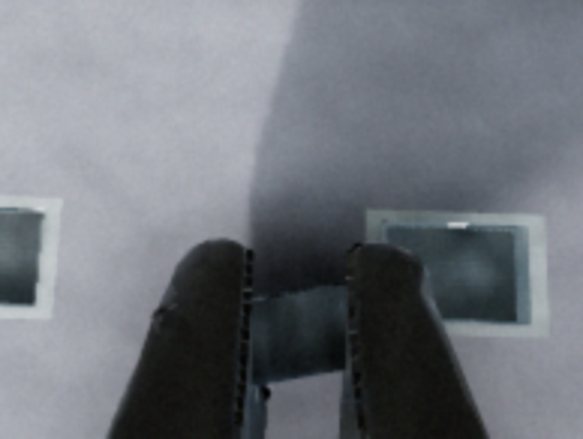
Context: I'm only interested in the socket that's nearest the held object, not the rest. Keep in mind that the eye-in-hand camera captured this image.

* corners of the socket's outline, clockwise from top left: [382, 220], [528, 226], [531, 325], [382, 320]
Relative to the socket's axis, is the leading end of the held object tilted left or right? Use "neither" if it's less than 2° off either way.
neither
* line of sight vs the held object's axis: 2°
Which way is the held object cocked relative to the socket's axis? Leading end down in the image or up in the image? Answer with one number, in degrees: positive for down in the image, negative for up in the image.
0
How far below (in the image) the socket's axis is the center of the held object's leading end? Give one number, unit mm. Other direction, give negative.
4.3
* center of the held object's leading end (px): [298, 332]
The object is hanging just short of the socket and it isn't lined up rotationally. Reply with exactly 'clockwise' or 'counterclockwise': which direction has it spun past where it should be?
counterclockwise
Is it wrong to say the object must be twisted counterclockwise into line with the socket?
Yes
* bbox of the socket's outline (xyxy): [382, 220, 531, 325]
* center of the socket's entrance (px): [456, 272]
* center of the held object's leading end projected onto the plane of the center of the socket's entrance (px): [298, 332]
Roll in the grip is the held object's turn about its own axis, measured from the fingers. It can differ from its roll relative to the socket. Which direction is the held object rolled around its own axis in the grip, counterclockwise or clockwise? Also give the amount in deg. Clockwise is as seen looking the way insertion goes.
11° counterclockwise
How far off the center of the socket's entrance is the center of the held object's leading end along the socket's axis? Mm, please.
Can't tell exactly from nearly end-on: roughly 0 to 8 mm. A look from the side would help.
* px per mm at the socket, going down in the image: 13.8
